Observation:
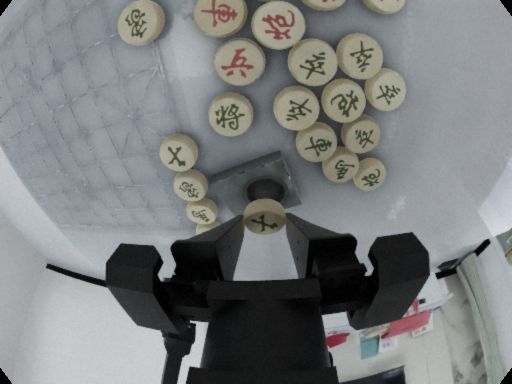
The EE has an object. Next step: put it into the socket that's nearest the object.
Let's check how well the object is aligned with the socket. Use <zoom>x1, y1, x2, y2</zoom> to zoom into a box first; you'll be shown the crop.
<zoom>200, 130, 300, 230</zoom>
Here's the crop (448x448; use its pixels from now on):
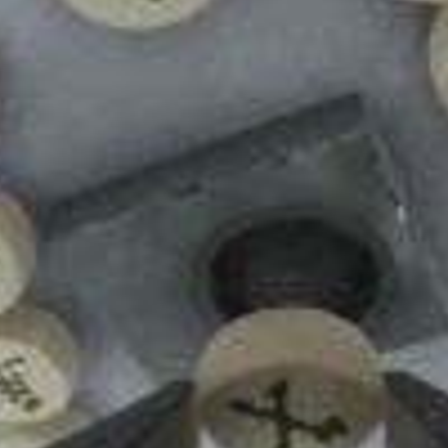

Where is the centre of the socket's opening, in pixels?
(293, 285)

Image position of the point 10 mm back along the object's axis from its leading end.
(290, 406)

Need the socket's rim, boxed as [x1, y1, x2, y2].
[207, 218, 379, 343]

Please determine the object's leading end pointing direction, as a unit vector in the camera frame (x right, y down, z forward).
[0.02, -0.70, 0.72]

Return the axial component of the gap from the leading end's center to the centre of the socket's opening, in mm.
28.6

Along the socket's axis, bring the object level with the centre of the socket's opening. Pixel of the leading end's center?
(289, 267)

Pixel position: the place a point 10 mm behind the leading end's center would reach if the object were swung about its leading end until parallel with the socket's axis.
(289, 405)

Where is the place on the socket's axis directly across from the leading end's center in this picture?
(294, 383)

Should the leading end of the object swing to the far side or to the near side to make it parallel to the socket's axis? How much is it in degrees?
0.5° to the far side

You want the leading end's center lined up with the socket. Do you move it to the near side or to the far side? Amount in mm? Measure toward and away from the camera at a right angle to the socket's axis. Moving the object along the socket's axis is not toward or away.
5.2 mm to the far side

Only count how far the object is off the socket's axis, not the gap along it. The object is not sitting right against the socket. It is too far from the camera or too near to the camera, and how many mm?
Too near to the camera, by 5.2 mm.
